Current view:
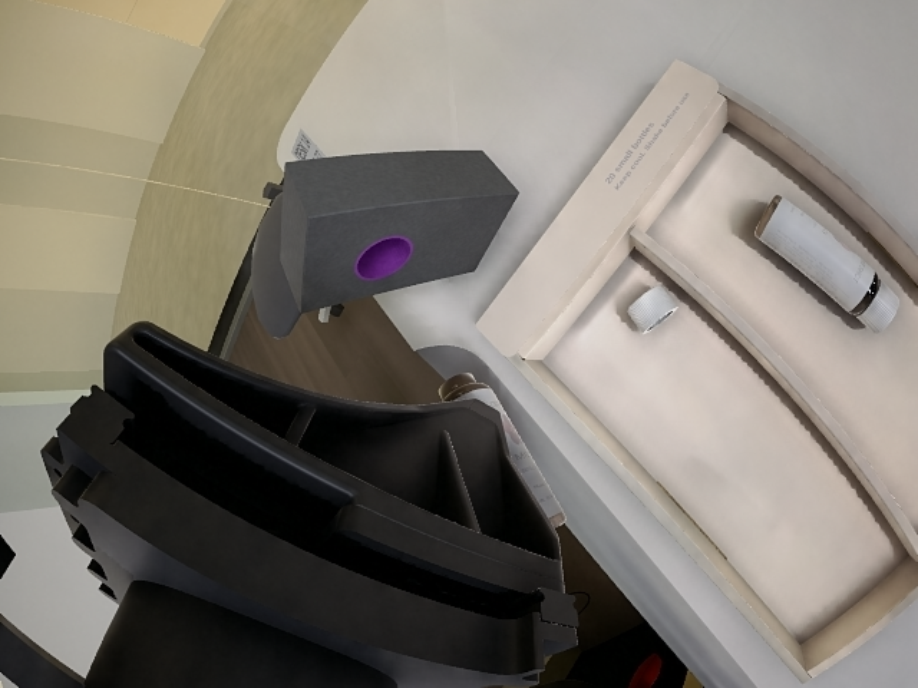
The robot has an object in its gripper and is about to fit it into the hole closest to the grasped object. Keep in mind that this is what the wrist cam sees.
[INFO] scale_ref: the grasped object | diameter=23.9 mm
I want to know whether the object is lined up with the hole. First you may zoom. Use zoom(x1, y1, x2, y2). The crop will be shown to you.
zoom(250, 180, 520, 450)
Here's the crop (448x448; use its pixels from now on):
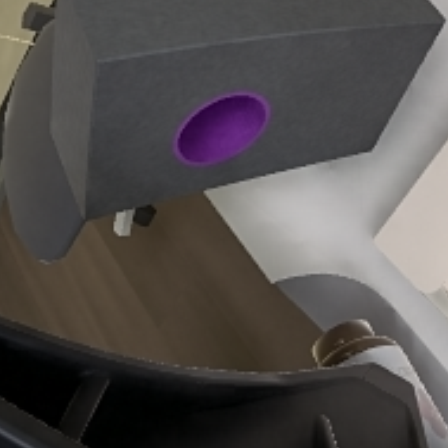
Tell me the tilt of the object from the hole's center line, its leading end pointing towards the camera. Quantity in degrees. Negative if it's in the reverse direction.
-12
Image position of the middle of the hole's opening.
(222, 130)
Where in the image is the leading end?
(341, 339)
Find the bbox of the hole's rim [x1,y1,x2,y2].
[178, 95, 265, 162]
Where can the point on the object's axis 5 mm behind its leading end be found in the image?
(349, 355)
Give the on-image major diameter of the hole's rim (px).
96 px
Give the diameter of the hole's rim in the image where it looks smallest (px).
53 px
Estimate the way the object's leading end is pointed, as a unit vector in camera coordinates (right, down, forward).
[-0.43, -0.74, 0.51]
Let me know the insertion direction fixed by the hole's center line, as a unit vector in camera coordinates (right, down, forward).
[-0.49, -0.81, 0.32]
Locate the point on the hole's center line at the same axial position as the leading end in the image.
(340, 340)
